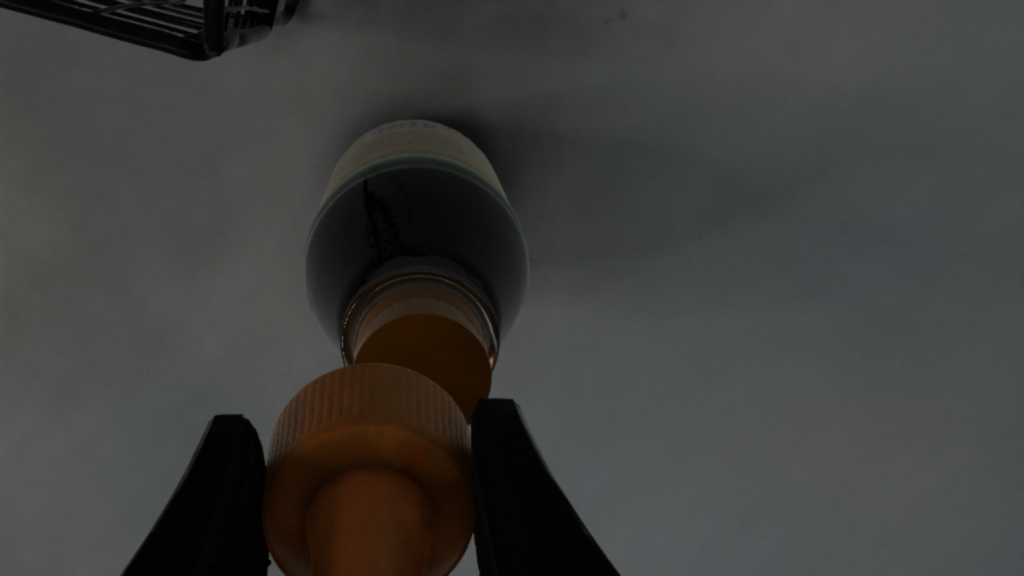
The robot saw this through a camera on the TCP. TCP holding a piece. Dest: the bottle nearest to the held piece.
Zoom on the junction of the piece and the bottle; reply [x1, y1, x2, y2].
[200, 196, 580, 576]
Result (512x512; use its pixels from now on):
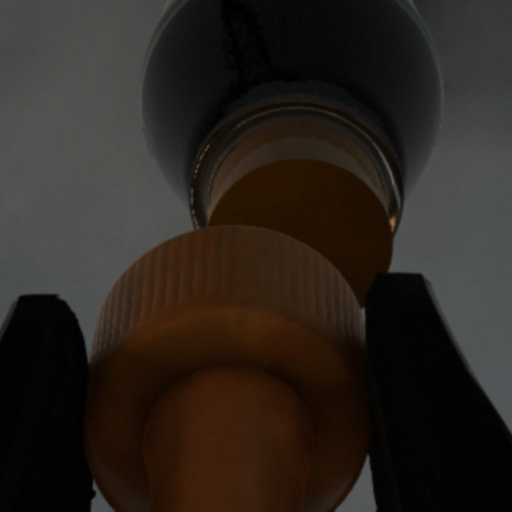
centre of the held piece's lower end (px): [231, 347]
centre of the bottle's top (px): [299, 247]
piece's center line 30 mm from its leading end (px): [227, 494]
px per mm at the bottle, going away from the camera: 6.9
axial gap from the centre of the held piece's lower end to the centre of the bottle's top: 23.6 mm
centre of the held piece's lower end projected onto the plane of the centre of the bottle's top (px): [237, 266]
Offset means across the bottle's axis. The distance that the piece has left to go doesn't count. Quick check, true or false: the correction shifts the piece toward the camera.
True
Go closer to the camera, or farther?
Closer.
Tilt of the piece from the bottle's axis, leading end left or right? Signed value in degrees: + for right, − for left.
-1
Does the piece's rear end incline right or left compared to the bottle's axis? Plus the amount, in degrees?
right, 1°
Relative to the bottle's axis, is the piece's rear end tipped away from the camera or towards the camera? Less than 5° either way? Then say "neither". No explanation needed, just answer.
neither
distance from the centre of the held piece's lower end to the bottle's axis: 8.7 mm
